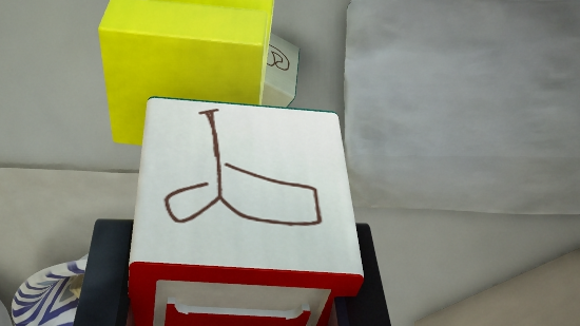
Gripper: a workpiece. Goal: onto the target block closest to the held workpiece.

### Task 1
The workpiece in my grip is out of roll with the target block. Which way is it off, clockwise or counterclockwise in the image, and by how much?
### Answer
Clockwise, by 5°.

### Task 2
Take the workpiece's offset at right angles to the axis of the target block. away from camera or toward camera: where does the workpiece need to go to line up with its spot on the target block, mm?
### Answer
away from camera, 3 mm

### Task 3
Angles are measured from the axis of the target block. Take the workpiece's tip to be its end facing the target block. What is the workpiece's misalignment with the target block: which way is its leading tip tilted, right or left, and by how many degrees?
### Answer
Left, 8 degrees

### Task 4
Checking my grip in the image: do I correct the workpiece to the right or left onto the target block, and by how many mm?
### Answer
Left, 12 mm

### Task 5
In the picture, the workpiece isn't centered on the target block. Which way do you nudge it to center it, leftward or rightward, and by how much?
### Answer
Leftward, 12 mm

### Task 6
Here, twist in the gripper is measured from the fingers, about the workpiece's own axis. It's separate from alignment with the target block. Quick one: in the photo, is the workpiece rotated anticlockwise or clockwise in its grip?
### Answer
It's rotated clockwise in its grip.

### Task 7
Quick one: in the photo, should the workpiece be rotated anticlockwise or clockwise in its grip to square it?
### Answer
It should be rotated anticlockwise in its grip.
